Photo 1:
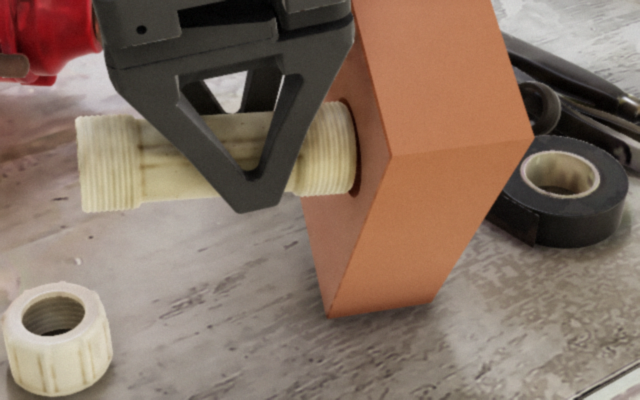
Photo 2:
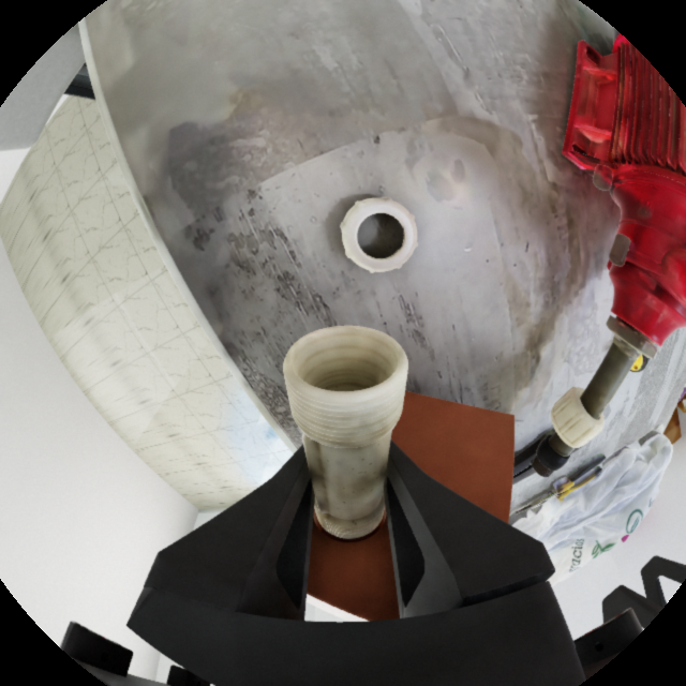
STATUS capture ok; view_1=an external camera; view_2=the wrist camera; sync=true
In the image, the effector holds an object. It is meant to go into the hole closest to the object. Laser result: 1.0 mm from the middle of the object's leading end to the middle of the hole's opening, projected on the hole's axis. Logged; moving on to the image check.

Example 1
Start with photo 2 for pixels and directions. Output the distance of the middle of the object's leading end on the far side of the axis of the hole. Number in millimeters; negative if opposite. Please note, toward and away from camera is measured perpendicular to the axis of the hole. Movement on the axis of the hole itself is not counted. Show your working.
Photo 2: leading end at (349,509), hole at (349,510)
Photo 1: leading end at (344,147), hole at (347,147)
Let g be the gap along the axis, d the offset away from photo 2's camera, and s the offset to the right in photo 2
s ≈ 0.1 mm
In photo 2 it looks 0.4 mm out along the axis: 0.47 g + 0.89 d = 0.4
In photo 1 it looks 1.0 mm out along the axis: 0.97 g + 0.13 d + 0.19 s = 1.0
Solving: g = 1.0 mm, d = -0.1 mm
Final answer: -0.1

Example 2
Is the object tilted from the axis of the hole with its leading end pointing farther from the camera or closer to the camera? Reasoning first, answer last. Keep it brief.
Leading end at (349,509)
50 mm back along its center line: (348,447)
If it were straight, that would be at (346,440)
The difference has a component of 7.0 px closer to the camera
At about 2.24 px/mm, that's 7.0 / 2.24 = 3.1 mm
Its rear end leans asin(3.1 / 50) = 4° that way, so its leading end points farther from the camera
Final answer: Farther

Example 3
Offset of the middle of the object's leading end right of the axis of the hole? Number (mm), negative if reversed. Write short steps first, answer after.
Leading end at (349,509), hole at (349,510)
Gap along the axis ≈ 1.0 mm
Pushed straight in, it lands at (349,510)
Its miss has a component of 0.2 px right
Scale that way ≈ 2.17 px/mm
Offset = 0.2 / 2.17 = 0.1 mm
Final answer: 0.1
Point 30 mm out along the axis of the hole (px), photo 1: (259,158)
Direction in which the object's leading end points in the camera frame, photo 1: [0.97, -0.07, 0.23]
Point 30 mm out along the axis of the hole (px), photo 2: (347,475)
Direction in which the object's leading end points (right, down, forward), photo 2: [0.03, 0.84, 0.54]
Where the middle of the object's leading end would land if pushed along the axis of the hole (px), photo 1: (347,146)
